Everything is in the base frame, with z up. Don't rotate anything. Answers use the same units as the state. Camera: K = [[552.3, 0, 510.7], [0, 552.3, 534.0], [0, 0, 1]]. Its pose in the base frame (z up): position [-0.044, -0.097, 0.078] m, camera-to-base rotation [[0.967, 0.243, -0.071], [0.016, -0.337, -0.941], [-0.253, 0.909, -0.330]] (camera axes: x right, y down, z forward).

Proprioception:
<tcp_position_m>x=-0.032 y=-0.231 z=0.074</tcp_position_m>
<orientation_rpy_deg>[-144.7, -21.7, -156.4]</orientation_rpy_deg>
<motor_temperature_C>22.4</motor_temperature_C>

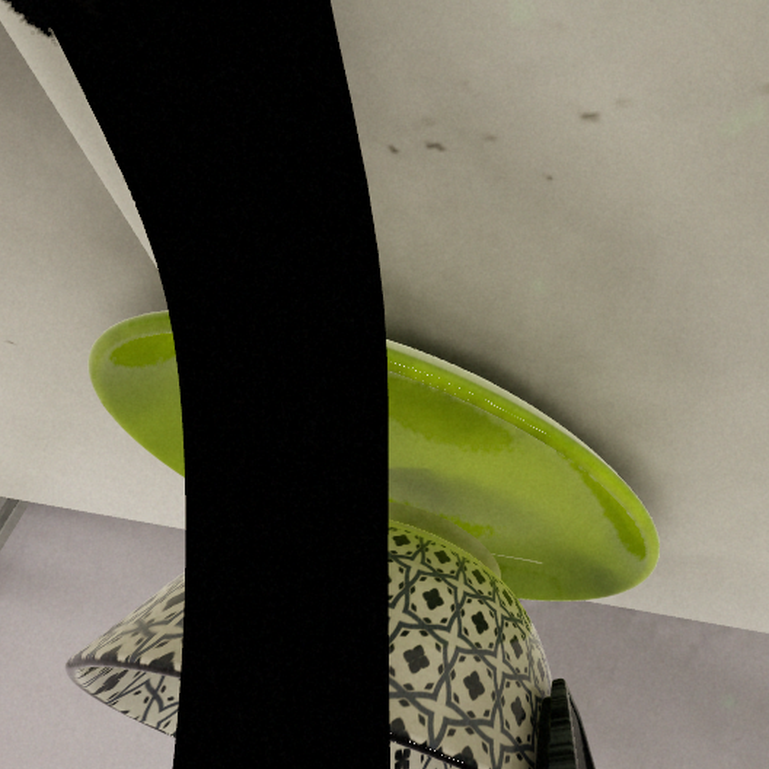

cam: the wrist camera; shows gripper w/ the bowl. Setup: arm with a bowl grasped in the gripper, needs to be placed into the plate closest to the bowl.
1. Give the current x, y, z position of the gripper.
x=-0.032 y=-0.231 z=0.074
